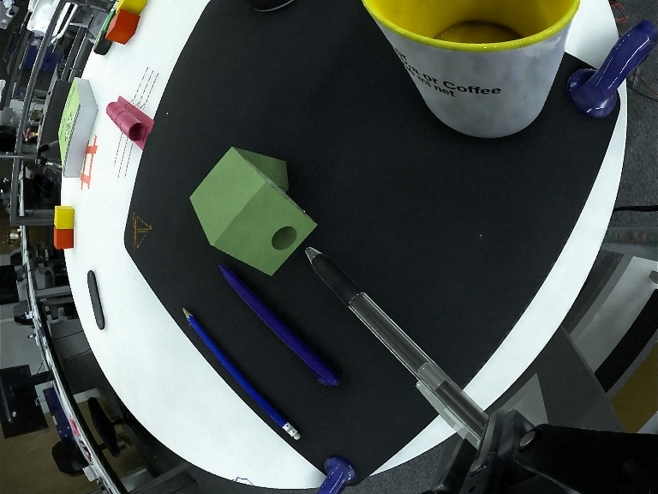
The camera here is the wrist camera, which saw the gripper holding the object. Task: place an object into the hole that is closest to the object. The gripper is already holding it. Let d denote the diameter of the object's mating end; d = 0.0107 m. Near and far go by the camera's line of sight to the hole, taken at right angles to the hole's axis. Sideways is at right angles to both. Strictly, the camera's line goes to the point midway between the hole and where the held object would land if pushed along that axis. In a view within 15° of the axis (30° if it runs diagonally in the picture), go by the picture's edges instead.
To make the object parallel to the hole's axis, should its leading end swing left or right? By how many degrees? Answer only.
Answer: right, 1.5 degrees
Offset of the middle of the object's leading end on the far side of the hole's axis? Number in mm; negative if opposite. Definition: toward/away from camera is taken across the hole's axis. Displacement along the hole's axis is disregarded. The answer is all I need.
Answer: 4
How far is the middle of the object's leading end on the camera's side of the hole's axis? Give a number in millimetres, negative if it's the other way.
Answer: -4
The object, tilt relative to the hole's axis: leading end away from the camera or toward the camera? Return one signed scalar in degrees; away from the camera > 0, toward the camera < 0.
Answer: -5.2
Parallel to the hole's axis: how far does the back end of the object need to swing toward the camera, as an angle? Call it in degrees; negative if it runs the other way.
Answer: 5.2
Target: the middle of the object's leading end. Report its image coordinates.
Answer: (307, 249)
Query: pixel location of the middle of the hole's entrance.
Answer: (284, 238)
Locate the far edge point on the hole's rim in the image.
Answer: (291, 245)
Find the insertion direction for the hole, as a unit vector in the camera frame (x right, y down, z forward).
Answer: [-0.55, -0.56, 0.62]
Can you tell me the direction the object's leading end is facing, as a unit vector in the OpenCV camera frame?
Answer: [-0.60, -0.59, 0.55]
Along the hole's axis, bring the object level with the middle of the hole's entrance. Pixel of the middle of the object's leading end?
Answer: (295, 235)
